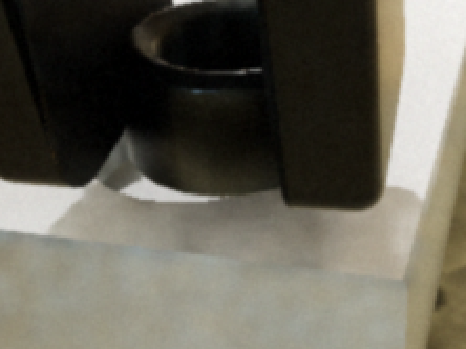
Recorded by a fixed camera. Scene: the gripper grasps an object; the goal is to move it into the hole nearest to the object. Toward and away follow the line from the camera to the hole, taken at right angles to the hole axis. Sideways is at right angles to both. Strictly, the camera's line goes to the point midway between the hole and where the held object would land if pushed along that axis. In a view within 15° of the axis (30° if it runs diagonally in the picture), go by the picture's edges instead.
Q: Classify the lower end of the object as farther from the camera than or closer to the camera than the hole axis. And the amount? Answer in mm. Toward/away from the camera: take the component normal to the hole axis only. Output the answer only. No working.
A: closer, 7.0 mm
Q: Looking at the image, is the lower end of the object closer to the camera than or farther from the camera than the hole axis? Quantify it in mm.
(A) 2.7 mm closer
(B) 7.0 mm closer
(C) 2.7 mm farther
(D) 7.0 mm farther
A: B
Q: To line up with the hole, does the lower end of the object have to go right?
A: no
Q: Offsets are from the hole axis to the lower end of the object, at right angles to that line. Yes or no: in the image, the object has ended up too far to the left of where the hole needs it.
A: No
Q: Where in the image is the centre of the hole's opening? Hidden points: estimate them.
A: [210, 132]
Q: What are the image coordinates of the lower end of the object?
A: [241, 137]
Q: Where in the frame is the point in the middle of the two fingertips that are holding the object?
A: [229, 118]
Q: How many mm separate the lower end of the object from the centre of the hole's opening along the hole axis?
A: 3.3 mm
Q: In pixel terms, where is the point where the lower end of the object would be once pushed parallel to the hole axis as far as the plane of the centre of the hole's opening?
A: [243, 165]
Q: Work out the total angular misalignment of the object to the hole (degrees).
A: 0 degrees
